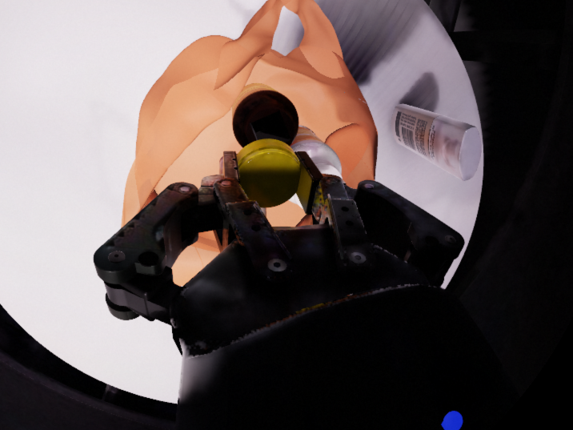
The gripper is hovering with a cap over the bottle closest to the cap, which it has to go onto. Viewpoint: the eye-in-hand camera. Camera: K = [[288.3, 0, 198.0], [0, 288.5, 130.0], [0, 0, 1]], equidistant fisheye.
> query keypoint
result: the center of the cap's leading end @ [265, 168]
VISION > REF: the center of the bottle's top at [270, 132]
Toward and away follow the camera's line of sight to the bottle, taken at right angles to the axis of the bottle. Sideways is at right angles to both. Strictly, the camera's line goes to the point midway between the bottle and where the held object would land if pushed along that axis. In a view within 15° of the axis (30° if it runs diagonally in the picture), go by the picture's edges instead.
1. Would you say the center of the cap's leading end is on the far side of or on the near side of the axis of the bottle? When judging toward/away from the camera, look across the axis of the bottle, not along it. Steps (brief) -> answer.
Leading end at [265, 168], bottle at [270, 132]
Gap along the axis ≈ 18.5 mm
Pushed straight on, it lands at [262, 158]
Its miss has a component of 20.5 px to the far side
Scale that way ≈ 1.46 px/mm
Offset = 20.5 / 1.46 = 14.0 mm
Answer: Far side

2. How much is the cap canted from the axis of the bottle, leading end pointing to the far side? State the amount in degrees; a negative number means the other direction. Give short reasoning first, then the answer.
If it were straight, the cap would be seen about 22° from end-on
It's seen about 34° from end-on
Its back end leans 34 - 22 = 12° to the far side, so its leading end points to the near side
Answer: -12
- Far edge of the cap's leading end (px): [275, 192]
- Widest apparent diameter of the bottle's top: 49 px
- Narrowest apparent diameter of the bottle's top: 47 px
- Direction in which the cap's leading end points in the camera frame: [0.05, -0.43, 0.90]
